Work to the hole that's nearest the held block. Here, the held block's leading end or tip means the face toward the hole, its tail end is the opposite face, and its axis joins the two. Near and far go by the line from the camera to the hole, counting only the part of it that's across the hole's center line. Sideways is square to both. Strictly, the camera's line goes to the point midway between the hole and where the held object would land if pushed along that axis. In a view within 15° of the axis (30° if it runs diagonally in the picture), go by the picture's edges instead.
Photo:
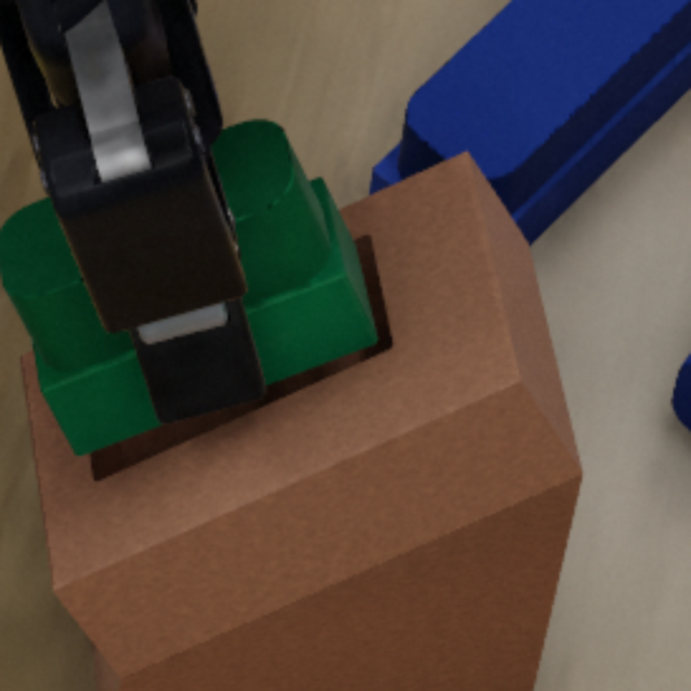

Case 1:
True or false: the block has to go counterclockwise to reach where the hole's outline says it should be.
False.

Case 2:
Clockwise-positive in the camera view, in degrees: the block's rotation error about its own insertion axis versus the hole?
-2°

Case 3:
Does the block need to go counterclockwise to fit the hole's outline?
No

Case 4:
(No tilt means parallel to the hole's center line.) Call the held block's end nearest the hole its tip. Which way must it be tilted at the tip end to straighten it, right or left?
right

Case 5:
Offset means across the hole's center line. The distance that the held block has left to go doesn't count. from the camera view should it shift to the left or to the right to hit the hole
to the right

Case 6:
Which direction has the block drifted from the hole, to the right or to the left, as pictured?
It has drifted to the left.

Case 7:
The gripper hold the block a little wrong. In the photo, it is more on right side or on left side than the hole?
Left side
